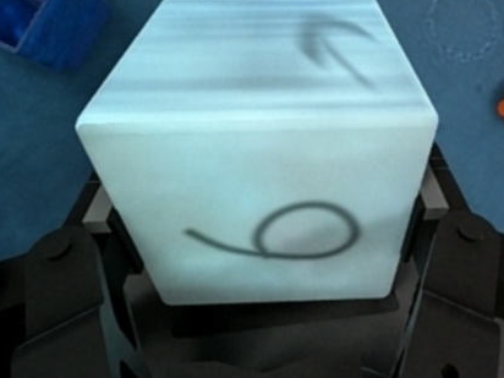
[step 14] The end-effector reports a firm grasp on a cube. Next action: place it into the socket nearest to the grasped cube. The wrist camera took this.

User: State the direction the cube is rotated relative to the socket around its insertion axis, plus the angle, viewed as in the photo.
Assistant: clockwise, 5°
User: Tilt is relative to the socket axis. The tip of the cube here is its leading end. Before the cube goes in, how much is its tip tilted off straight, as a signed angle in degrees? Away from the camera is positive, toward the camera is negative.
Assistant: +10°
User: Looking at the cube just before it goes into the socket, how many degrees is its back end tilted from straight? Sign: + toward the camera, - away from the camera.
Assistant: +10°
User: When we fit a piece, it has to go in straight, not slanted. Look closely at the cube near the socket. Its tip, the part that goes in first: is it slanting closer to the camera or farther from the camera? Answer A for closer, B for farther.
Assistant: B
